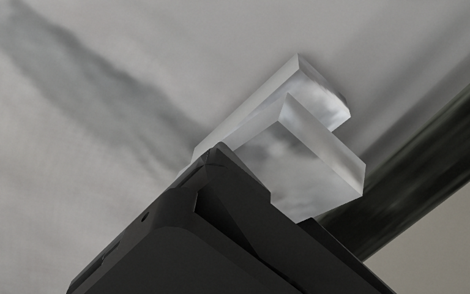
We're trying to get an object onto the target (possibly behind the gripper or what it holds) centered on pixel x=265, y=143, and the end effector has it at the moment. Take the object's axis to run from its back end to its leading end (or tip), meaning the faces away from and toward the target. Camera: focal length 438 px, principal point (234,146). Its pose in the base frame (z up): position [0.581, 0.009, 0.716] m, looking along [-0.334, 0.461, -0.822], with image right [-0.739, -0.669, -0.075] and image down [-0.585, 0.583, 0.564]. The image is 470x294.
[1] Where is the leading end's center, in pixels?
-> (263,168)

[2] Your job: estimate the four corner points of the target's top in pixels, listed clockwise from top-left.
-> (188,167), (299,67), (352,116), (238,204)

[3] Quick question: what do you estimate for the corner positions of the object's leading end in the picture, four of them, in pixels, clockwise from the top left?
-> (179,171), (287,91), (365,164), (245,223)

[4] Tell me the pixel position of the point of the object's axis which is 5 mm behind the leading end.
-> (260,176)

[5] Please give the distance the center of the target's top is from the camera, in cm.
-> 21.6 cm

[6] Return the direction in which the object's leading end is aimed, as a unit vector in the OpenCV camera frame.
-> [0.29, -0.66, 0.69]

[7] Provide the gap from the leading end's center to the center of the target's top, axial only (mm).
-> 22.6

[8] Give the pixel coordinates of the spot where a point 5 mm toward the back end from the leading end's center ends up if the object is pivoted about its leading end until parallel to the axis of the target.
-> (263,175)

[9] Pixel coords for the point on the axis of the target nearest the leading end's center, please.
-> (264,171)

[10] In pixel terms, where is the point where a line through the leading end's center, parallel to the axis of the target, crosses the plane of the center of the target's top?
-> (264,140)

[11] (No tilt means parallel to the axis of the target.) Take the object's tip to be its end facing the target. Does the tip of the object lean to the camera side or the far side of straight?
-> It leans to the camera side, by 9°.

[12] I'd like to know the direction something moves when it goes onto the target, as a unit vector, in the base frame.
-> [0.00, 0.00, -1.00]

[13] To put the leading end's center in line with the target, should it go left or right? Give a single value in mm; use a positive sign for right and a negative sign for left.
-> +0.6

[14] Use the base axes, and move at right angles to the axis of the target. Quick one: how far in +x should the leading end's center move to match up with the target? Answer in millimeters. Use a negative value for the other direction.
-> -1.7

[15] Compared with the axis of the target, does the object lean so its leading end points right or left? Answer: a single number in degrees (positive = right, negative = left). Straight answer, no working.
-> +12

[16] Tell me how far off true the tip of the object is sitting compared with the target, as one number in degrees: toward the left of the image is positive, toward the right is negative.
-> -12°

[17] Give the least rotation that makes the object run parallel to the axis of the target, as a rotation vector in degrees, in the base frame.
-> [15, -3, 0]

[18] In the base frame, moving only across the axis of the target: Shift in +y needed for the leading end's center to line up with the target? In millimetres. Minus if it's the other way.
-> +0.9

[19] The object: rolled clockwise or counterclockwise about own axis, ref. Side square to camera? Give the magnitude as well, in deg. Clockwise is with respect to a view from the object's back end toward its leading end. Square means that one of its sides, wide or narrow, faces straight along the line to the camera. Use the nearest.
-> 29 deg clockwise

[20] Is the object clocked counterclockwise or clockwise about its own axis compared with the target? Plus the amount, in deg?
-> 1 deg counterclockwise

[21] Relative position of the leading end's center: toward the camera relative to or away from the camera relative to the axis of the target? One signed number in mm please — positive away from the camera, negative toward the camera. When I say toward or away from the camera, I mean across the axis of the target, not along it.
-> -1.8

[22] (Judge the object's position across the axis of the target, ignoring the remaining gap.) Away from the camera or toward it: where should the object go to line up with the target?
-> Away from it
